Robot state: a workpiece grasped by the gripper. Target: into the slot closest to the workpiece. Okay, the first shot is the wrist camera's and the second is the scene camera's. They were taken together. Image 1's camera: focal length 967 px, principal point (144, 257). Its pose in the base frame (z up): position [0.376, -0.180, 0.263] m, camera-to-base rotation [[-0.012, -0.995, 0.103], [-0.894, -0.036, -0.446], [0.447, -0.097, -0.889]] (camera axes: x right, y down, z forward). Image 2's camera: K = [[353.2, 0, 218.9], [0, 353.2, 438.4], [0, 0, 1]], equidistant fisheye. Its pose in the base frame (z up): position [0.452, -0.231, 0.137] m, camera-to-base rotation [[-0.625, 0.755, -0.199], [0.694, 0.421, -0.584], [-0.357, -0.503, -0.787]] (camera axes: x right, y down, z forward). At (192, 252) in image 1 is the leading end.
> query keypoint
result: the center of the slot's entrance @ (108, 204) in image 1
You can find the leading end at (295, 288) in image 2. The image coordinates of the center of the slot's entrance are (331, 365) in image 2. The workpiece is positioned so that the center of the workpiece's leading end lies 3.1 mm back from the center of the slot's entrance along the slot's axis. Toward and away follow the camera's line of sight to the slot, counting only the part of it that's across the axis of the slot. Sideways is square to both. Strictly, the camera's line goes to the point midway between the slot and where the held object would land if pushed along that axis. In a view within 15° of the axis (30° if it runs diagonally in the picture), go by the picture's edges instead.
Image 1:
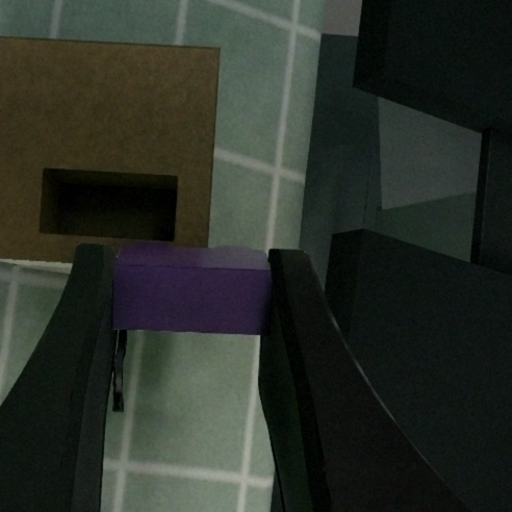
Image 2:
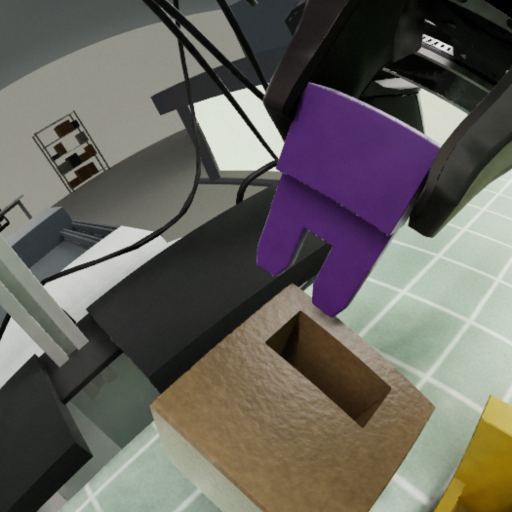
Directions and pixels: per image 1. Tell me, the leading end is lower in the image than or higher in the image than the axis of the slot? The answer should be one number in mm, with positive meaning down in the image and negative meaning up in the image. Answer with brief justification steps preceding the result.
Leading end at (192, 252), slot at (108, 204)
Gap along the axis ≈ 3.1 mm
Pushed straight in, it lands at (192, 253)
Its miss has a component of 48.8 px down in the image
Scale that way ≈ 4.66 px/mm
Offset = 48.8 / 4.66 = 10.5 mm
=> 10.5
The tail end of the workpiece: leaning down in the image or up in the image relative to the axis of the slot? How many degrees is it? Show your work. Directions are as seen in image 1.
Leading end at (192, 252)
30 mm back along its center line: (192, 280)
If it were straight, that would be at (193, 245)
The difference has a component of 34.7 px down in the image
At about 5.57 px/mm, that's 34.7 / 5.57 = 6.2 mm
Its tail end leans asin(6.2 / 30) = 12° that way, so its leading end points up in the image
=> Down, 12°
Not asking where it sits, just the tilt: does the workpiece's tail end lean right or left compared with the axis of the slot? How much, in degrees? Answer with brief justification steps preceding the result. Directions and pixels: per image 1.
Leading end at (192, 252)
30 mm back along its center line: (192, 280)
If it were straight, that would be at (193, 245)
The difference has a component of 1.4 px left
At about 5.58 px/mm, that's 1.4 / 5.58 = 0.3 mm
Its tail end leans asin(0.3 / 30) = 1° that way, so its leading end points right
=> Left, 1°
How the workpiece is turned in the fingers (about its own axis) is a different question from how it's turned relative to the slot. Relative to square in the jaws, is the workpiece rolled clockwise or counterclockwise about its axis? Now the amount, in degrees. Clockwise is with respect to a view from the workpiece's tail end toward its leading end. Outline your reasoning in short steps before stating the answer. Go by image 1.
Across its leading end, its midline runs from (135, 250) to (249, 254)
Square in the fingers, that would run from (135, 251) to (249, 253)
So it's rolled about 1° clockwise
=> Clockwise, 1°
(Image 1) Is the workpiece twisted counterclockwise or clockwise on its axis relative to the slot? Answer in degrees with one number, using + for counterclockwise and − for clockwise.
1
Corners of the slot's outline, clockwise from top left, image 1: (43, 167), (178, 175), (174, 241), (38, 233)
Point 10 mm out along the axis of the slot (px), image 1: (104, 200)
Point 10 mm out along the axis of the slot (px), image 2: (347, 342)
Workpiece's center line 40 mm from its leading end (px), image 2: (367, 142)
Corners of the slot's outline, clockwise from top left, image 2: (264, 342), (300, 310), (392, 388), (362, 428)
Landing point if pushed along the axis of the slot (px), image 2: (293, 296)
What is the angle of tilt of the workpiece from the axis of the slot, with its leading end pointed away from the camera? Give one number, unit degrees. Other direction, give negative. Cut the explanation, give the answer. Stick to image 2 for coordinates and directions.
-12
